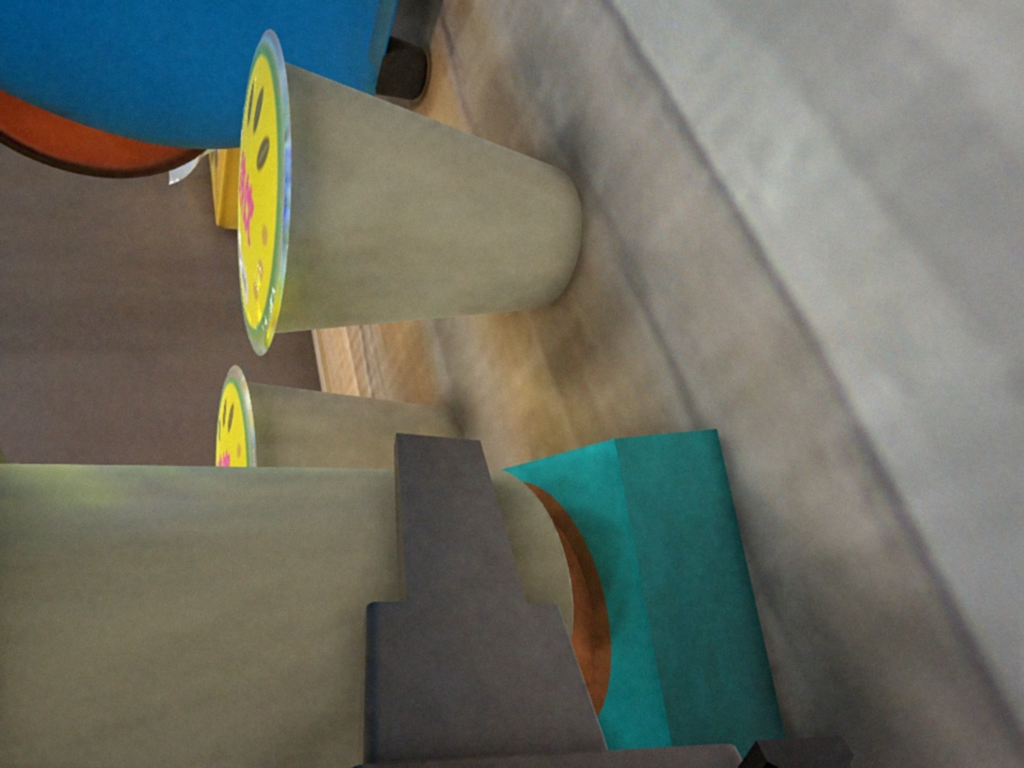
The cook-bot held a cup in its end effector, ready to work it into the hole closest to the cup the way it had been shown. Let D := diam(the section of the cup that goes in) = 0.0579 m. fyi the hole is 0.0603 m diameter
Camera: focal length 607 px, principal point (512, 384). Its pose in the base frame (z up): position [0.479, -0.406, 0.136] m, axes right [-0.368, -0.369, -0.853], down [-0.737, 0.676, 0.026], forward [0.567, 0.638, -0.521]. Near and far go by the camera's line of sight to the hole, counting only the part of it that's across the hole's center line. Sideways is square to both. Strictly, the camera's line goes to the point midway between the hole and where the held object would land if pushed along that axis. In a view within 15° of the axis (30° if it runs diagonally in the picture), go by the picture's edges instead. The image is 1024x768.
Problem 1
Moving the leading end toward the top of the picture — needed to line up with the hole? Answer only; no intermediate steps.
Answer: No
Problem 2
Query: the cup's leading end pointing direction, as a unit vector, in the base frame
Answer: [0.01, -0.02, -1.00]
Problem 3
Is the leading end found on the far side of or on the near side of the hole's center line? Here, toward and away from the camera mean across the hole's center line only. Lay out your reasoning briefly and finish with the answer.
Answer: Leading end at (514, 575), hole at (530, 603)
Gap along the axis ≈ 17.5 mm
Pushed straight in, it lands at (568, 563)
Its miss has a component of 46.2 px to the near side
Scale that way ≈ 1.87 px/mm
Offset = 46.2 / 1.87 = 24.7 mm
=> Near side
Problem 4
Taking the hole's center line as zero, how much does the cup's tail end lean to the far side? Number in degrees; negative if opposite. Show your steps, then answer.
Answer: If it were straight, the cup would be seen about 61° from end-on
It's seen about 62° from end-on
Its tail end leans 62 - 61 = 1° to the far side, so its leading end points to the near side
=> +1
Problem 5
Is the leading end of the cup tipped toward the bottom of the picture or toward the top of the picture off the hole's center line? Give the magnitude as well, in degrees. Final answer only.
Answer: 1° up
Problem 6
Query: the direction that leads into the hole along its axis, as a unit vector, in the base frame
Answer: [0.00, 0.00, -1.00]
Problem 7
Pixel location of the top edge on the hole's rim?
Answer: (508, 504)
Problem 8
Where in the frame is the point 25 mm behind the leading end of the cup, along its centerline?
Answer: (423, 597)
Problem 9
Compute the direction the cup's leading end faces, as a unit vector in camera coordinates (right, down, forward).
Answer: [0.86, -0.05, 0.51]
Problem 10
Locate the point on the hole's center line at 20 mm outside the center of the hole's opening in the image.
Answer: (471, 619)
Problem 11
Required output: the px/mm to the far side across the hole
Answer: 1.7
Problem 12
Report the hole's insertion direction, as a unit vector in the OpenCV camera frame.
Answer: [0.85, -0.03, 0.52]
